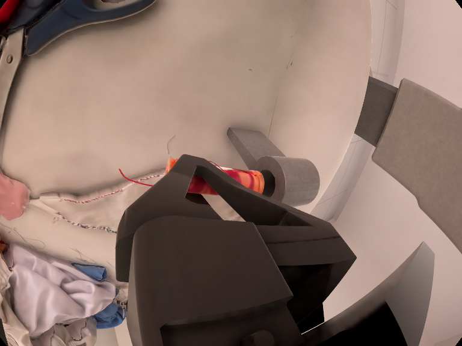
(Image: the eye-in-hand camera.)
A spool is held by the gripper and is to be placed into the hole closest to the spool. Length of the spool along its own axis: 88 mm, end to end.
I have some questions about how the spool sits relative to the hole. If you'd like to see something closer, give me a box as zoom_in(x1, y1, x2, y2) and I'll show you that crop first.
zoom_in(160, 140, 290, 270)
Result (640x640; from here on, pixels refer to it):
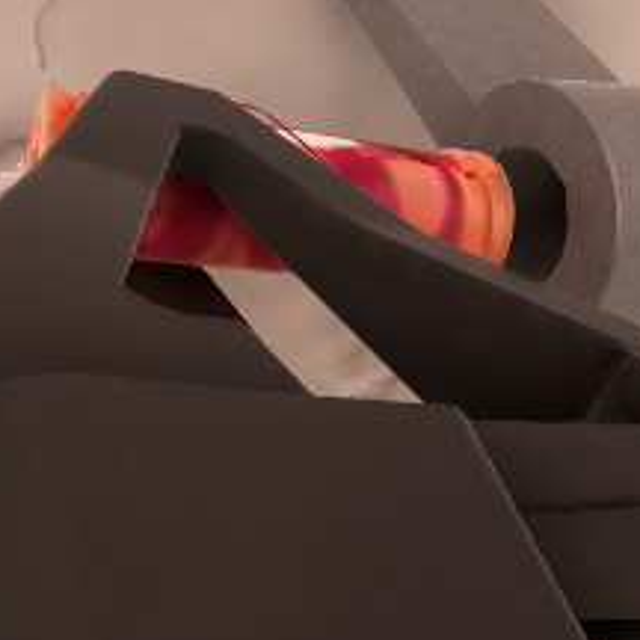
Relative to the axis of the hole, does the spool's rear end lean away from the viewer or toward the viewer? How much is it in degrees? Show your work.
If it were straight, the spool would be seen about 52° from end-on
It's seen about 56° from end-on
Its rear end leans 56 - 52 = 4° away from the viewer, so its leading end points toward the viewer
Answer: 4° away
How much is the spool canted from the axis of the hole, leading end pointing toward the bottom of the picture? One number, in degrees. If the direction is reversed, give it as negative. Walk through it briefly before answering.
Leading end at (477, 222)
50 mm back along its center line: (114, 179)
If it were straight, that would be at (119, 240)
The difference has a component of 62.3 px toward the top of the picture
At about 8.8 px/mm, that's 62.3 / 8.8 = 7.1 mm
Its rear end leans asin(7.1 / 50) = 8° that way, so its leading end points toward the bottom of the picture
Answer: 8
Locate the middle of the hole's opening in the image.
(519, 216)
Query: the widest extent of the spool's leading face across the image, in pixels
139
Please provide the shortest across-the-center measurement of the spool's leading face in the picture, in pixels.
77
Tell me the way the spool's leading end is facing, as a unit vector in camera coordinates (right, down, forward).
[0.89, 0.13, 0.44]
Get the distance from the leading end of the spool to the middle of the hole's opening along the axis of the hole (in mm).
7.3
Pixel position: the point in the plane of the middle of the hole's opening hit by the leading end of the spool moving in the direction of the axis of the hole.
(518, 220)
